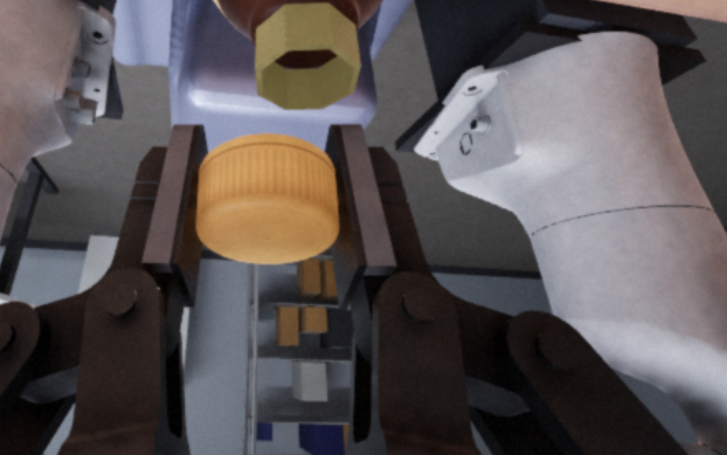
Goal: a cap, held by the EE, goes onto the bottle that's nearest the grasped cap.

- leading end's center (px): x=266, y=174
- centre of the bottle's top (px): x=306, y=81
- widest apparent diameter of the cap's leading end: 135 px
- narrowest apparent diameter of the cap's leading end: 78 px
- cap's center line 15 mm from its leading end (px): x=266, y=232
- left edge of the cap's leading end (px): x=200, y=176
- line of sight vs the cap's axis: 55°
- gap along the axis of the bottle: 22 mm
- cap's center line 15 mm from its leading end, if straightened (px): x=266, y=236
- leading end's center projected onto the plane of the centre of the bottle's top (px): x=267, y=99
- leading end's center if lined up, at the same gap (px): x=310, y=161
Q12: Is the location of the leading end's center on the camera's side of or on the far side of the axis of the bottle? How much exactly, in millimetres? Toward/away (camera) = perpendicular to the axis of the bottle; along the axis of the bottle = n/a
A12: far side, 7 mm
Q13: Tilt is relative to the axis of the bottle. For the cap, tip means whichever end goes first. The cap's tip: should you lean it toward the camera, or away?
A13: toward
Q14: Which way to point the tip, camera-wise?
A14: Toward the camera.
